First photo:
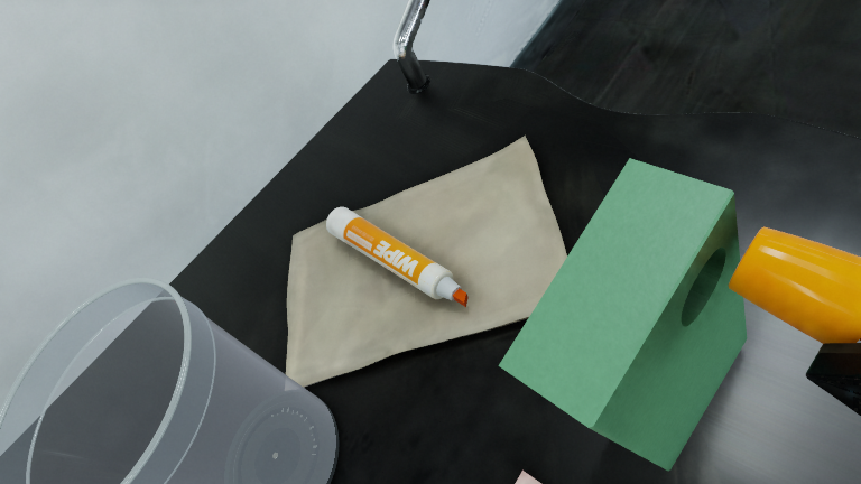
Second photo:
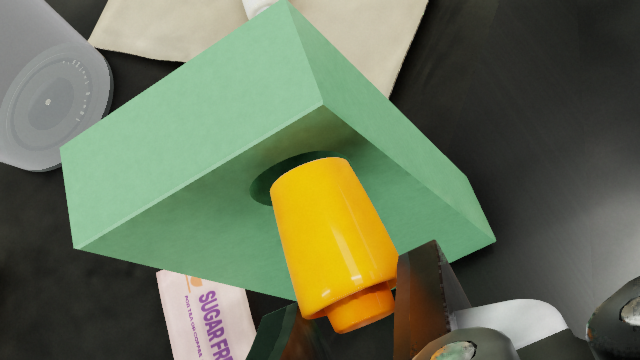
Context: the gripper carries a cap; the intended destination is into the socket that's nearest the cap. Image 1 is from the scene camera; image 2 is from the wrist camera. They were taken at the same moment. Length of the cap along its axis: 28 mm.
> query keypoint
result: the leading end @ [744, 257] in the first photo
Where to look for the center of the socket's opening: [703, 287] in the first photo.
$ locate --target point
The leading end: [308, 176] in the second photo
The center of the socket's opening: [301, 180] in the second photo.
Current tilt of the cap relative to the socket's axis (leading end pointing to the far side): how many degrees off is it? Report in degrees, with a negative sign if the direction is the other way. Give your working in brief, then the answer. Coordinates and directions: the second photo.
If it were straight, the cap would be seen about 63° from end-on
It's seen about 71° from end-on
Its back end leans 71 - 63 = 8° to the far side, so its leading end points to the near side
Final answer: -8
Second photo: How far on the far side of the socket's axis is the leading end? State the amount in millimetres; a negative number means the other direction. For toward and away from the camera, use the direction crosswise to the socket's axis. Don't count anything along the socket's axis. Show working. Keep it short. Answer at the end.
The second photo: leading end at [308, 176], socket at [301, 180]
The first photo: leading end at [744, 257], socket at [703, 287]
Let g be the gap along the axis, d the offset away from the second photo's camera, and s the offset to the right in the second photo
s ≈ 1.5 mm
In the second photo it looks -0.3 mm out along the axis: 0.89 g + 0.45 d = -0.3
In the first photo it looks -9.5 mm across the axis (down is positive): 0.62 d - 0.79 s = -9.5
Solving: g = 6.4 mm, d = -13.4 mm
Final answer: -13.4
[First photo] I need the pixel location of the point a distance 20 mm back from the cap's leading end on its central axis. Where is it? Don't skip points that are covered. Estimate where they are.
[849, 303]
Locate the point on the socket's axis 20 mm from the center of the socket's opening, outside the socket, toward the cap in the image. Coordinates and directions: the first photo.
[796, 328]
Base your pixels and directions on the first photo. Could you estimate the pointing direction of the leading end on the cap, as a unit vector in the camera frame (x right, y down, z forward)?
[-0.74, -0.44, 0.50]
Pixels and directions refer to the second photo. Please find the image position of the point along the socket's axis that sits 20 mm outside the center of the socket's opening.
[331, 270]
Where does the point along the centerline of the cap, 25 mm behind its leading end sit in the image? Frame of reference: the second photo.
[360, 308]
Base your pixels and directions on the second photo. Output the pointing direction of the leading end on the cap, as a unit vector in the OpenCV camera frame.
[-0.35, -0.88, 0.32]
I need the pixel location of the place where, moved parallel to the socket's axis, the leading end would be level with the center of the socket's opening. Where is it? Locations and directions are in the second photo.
[298, 146]
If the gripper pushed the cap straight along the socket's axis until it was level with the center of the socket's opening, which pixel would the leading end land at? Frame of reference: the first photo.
[714, 245]
